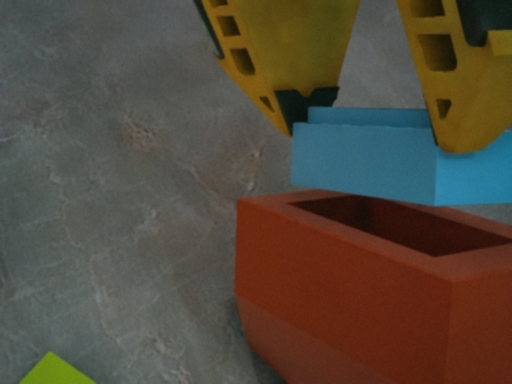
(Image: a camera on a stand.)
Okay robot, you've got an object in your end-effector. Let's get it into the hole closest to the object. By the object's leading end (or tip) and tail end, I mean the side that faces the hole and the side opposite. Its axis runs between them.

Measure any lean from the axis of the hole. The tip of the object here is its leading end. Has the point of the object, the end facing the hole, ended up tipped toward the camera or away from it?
Toward the camera
